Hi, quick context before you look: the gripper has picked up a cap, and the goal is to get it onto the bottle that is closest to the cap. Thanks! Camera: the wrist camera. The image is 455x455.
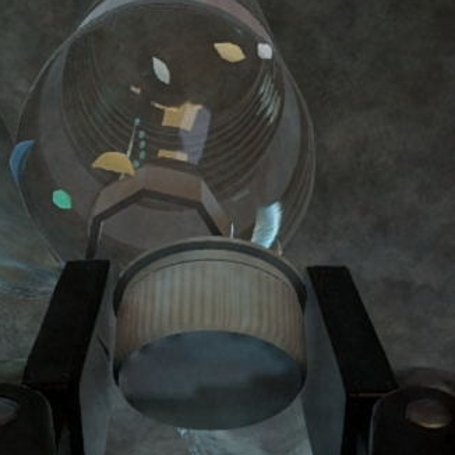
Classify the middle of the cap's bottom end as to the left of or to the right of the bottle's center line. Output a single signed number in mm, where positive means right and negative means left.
8.9
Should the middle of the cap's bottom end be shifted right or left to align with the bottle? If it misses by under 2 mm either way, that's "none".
left
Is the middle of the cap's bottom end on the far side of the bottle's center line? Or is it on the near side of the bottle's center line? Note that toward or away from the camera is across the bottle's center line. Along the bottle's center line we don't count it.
far side
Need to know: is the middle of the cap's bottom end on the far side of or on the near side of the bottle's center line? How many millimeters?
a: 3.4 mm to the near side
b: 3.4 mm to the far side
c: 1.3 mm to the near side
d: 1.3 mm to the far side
b
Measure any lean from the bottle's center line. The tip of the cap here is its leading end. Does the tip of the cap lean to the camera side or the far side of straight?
It leans to the camera side, by 22°.
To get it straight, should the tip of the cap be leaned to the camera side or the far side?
Lean it 22° to the far side.
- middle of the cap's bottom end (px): (210, 301)
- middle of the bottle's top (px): (156, 258)
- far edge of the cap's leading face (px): (205, 357)
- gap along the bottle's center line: 7.9 mm
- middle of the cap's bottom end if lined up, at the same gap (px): (154, 280)
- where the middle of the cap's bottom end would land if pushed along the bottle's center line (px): (209, 279)
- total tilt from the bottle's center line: 22°
